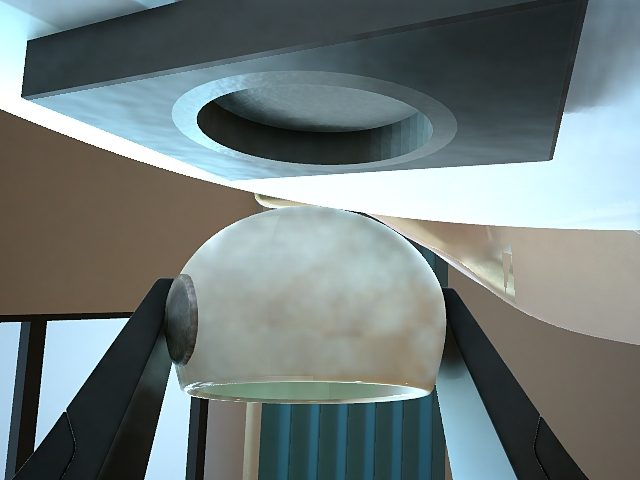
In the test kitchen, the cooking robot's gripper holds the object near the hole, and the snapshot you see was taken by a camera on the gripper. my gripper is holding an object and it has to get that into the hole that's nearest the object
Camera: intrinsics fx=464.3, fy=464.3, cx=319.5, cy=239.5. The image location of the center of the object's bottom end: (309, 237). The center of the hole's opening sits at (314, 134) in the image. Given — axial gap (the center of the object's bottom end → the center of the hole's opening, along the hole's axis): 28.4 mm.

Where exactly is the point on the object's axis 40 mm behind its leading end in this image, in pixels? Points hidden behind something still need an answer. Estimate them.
(307, 393)

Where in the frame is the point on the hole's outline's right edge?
(428, 140)

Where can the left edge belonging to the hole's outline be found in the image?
(199, 128)

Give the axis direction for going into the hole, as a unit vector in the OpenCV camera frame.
[0.04, -0.99, 0.10]

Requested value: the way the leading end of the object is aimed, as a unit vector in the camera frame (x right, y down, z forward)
[0.00, -0.92, 0.40]

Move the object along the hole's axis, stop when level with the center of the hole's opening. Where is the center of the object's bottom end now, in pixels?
(313, 134)

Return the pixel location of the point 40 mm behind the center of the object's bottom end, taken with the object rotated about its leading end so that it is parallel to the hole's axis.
(302, 390)

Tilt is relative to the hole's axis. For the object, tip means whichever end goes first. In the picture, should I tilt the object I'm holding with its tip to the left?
No

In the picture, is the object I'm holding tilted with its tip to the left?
Yes

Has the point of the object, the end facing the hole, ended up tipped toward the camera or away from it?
Away from it

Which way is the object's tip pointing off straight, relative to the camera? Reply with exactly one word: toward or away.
away

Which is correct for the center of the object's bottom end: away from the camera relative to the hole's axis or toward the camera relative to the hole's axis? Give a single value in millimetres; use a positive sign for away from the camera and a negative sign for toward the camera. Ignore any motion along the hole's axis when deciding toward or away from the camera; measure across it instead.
0

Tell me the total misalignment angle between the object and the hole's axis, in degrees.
18°
